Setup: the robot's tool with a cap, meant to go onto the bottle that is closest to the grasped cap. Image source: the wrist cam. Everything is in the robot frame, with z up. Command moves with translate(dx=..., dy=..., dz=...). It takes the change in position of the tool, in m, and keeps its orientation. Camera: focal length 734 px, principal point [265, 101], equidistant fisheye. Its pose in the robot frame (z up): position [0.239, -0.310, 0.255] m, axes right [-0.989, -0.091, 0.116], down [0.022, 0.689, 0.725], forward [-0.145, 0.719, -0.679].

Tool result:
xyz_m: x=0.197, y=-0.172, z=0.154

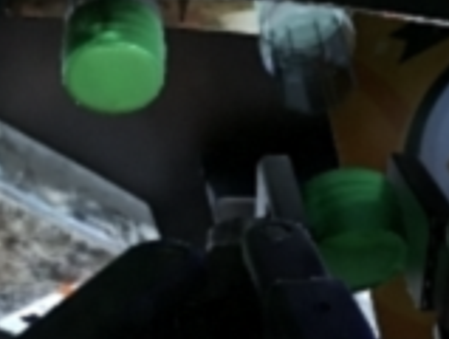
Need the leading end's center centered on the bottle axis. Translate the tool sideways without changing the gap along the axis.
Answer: translate(dx=0.002, dy=-0.007, dz=0.000)

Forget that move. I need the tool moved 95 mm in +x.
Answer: translate(dx=0.095, dy=0.000, dz=0.000)
